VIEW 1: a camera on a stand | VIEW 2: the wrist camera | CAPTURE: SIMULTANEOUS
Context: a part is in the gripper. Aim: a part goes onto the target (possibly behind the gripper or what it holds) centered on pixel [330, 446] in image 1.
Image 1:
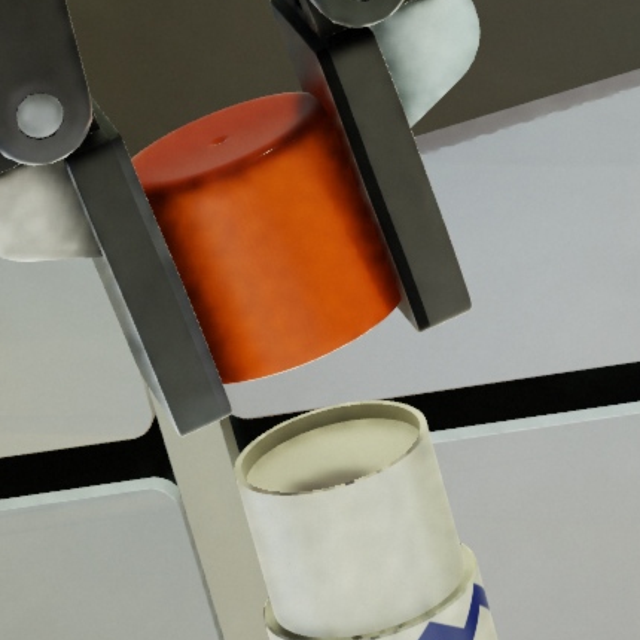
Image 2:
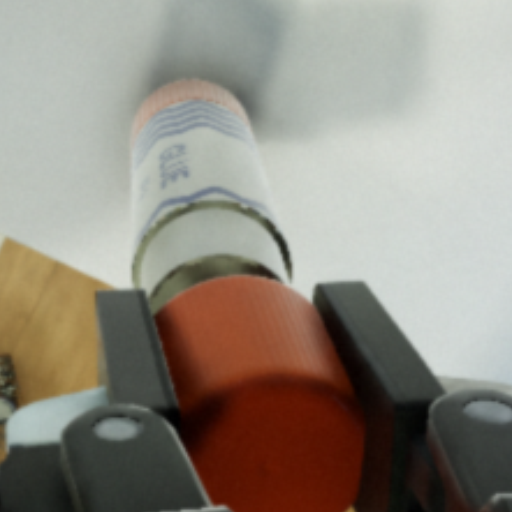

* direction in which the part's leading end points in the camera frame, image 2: [-0.05, -0.48, 0.87]
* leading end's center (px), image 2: (231, 360)
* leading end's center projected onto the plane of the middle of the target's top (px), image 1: (333, 456)
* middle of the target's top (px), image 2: (219, 325)
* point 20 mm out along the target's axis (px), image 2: (229, 389)

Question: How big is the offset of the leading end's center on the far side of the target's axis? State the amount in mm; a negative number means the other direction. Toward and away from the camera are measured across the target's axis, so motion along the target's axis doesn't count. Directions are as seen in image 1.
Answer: -3.0

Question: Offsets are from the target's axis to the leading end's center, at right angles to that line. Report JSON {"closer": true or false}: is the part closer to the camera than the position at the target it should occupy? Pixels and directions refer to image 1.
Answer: {"closer": true}
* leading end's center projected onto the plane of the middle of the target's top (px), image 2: (223, 307)
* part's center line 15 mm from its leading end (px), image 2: (252, 423)
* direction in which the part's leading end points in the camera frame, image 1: [0.34, 0.88, 0.32]

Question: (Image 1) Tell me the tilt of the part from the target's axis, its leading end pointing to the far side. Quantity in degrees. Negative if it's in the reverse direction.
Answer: -4.3

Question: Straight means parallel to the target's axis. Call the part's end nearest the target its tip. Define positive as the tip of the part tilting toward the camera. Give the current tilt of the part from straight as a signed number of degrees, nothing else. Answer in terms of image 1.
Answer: 4.3
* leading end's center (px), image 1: (297, 328)
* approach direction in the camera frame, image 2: [0.05, -0.40, 0.91]
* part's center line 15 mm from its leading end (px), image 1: (249, 213)
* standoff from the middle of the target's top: 17.0 mm
